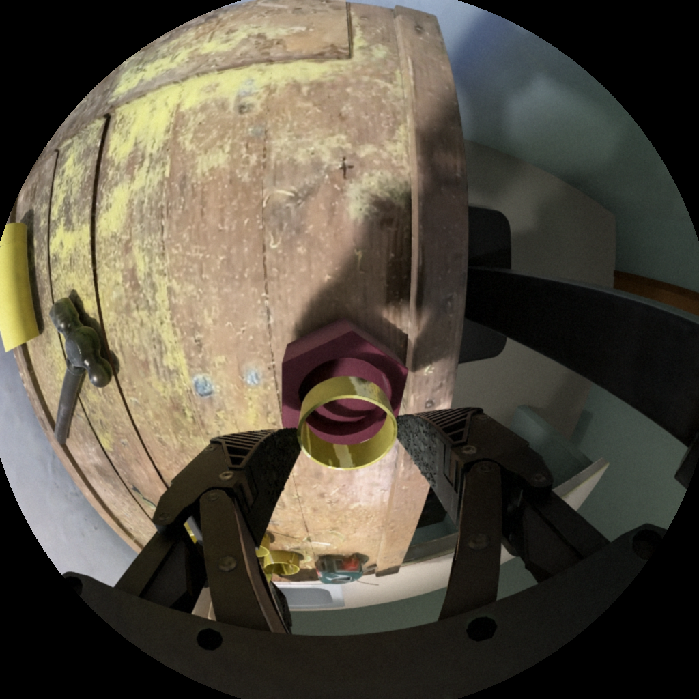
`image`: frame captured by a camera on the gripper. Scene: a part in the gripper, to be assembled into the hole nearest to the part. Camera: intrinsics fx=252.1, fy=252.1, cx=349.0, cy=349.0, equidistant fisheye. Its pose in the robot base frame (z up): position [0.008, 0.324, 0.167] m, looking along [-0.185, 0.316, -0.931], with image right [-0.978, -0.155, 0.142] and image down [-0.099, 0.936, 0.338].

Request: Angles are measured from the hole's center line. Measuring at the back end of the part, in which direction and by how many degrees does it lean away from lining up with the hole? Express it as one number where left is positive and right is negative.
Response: +5°

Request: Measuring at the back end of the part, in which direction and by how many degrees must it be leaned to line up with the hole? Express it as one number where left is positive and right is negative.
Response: -5°

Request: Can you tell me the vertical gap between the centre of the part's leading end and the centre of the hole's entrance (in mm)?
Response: 12.2 mm

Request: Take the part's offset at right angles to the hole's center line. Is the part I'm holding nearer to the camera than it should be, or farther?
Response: It's farther than it should be.

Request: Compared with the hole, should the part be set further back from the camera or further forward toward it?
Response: Further forward

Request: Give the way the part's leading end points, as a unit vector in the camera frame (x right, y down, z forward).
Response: [-0.06, -0.37, 0.93]

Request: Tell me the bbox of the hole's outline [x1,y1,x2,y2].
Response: [297, 358, 388, 435]

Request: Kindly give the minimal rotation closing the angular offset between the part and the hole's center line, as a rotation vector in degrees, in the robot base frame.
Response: [2, -4, 0]

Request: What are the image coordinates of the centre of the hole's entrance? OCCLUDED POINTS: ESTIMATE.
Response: x=344, y=400

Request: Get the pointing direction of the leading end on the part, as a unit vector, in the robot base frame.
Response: [-0.08, -0.04, -1.00]

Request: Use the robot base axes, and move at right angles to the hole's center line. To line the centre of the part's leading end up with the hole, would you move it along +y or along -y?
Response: -y

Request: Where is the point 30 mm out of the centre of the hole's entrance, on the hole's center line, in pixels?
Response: x=351, y=429

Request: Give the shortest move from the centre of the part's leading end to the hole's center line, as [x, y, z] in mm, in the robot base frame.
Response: [0.0, -2.3, 0.0]

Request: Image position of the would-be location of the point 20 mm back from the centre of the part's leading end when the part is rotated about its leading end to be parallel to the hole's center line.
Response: x=351, y=436

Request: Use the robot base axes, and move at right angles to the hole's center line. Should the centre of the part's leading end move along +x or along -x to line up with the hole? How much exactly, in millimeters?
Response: 0.0 mm

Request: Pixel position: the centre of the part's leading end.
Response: x=346, y=414
